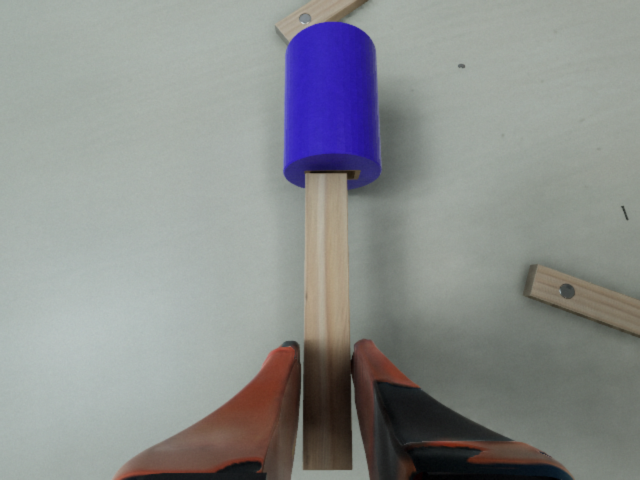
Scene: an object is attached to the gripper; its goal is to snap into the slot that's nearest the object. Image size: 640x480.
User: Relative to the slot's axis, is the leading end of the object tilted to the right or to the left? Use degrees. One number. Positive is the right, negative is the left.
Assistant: 0
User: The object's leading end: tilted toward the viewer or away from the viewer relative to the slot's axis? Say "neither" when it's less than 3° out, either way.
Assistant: neither
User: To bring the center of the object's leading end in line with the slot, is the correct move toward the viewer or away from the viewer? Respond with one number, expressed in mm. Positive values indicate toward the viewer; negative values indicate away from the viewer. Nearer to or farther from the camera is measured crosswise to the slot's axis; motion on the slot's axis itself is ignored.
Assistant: -6.4
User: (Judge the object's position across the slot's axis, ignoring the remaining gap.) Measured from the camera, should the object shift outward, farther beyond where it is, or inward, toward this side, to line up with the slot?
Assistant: Outward
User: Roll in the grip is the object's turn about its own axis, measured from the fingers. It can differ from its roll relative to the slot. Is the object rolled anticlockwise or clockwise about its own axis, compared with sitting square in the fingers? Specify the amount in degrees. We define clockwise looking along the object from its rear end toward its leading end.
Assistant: anticlockwise, 1°
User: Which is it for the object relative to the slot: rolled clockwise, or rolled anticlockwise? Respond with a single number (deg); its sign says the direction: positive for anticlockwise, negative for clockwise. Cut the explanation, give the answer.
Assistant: 0
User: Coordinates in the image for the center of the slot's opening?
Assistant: (332, 175)
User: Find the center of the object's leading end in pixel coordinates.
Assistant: (326, 175)
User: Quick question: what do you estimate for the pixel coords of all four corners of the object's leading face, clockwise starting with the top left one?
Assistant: (305, 172), (347, 172), (346, 178), (306, 178)
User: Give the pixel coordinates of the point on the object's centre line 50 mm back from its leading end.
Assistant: (326, 298)
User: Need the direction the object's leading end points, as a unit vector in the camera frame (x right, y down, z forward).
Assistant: [0.00, -0.98, 0.19]
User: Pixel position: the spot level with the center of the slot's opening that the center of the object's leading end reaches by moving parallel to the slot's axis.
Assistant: (326, 169)
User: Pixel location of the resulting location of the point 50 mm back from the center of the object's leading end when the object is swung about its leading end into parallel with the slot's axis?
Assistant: (327, 298)
